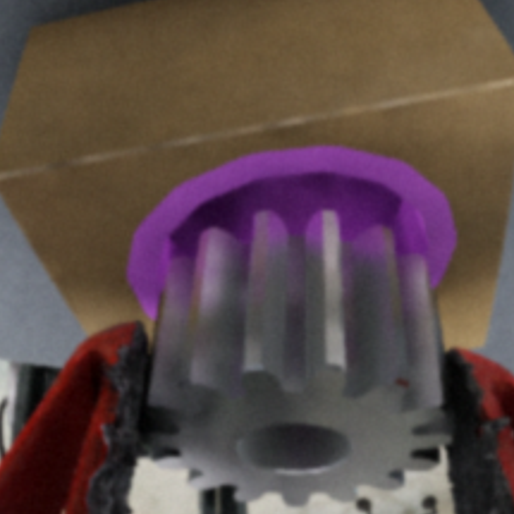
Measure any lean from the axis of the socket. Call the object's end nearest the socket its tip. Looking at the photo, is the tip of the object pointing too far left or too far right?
It's pointing too far right.

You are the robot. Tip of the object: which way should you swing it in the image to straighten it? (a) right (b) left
b

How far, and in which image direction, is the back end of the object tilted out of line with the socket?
7.2° to the left

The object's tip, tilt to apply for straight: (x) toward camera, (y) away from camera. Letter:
x

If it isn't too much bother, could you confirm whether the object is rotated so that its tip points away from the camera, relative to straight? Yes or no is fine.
Yes

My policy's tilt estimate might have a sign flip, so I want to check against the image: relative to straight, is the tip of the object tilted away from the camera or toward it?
The tip is tilted away from the camera.
